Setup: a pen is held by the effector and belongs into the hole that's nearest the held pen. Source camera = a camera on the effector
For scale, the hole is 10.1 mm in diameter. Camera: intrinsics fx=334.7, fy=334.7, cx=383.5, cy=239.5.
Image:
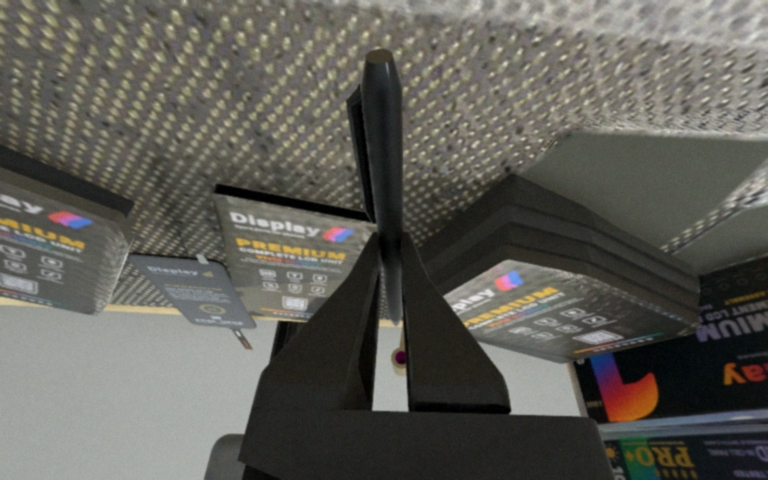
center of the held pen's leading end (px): x=396, y=325
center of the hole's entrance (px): x=401, y=357
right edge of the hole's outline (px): x=407, y=357
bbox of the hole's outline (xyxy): [395, 351, 407, 363]
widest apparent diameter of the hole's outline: 12 px
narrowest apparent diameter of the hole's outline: 11 px
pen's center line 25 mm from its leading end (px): x=395, y=311
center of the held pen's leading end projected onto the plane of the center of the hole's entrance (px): x=399, y=360
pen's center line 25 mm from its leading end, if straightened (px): x=394, y=310
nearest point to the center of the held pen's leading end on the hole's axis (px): x=399, y=321
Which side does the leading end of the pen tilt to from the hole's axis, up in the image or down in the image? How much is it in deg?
1° up
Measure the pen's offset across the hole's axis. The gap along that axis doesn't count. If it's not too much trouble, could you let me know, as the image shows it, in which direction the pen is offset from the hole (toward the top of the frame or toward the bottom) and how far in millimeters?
Toward the bottom of the frame, 2 mm
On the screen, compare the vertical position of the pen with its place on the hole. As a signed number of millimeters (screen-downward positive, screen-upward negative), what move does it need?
-2 mm
